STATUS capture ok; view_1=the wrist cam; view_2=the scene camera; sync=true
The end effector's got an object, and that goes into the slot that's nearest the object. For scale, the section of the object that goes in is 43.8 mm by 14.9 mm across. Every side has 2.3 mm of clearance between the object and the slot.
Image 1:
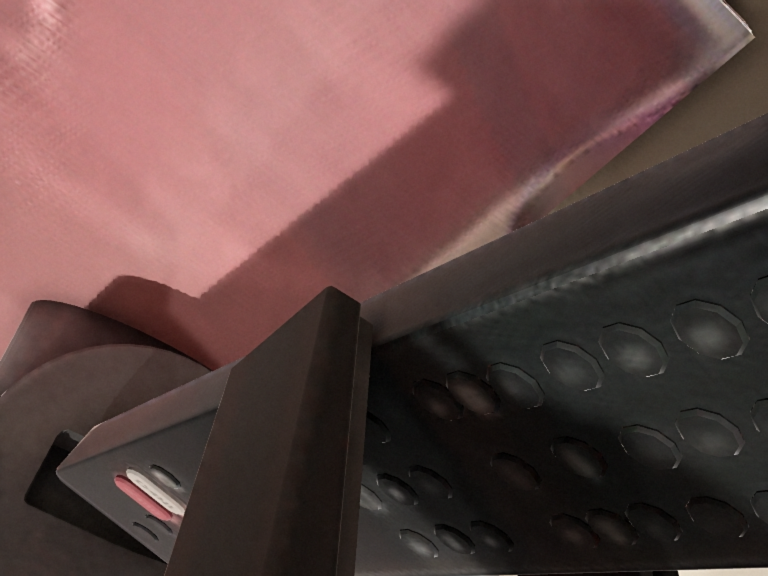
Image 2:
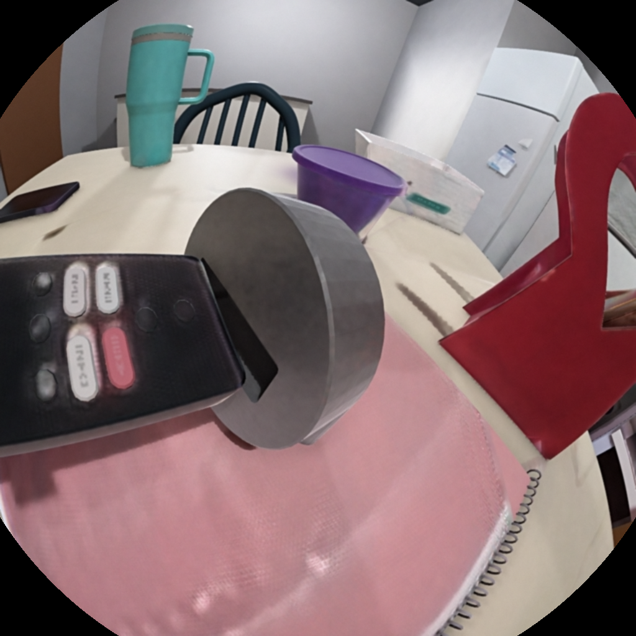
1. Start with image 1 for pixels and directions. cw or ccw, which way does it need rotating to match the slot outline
ccw
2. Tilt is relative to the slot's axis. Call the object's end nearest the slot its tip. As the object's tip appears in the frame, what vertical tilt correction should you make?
Tip tilted down
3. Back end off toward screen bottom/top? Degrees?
Toward screen bottom, 2°
